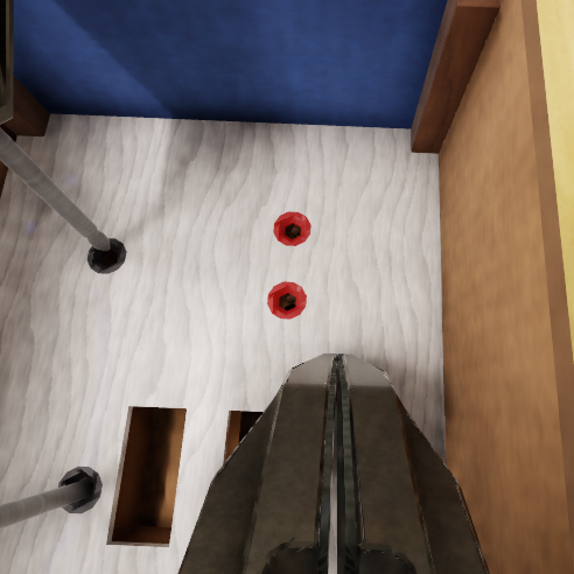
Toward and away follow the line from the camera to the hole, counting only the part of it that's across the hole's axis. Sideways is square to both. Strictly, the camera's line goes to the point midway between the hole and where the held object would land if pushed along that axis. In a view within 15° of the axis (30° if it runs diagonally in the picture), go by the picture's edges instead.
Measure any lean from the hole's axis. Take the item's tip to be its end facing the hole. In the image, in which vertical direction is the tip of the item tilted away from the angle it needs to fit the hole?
Down

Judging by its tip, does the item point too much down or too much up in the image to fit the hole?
down

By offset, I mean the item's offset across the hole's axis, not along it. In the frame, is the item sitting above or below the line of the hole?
Above

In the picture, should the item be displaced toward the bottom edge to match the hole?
Yes
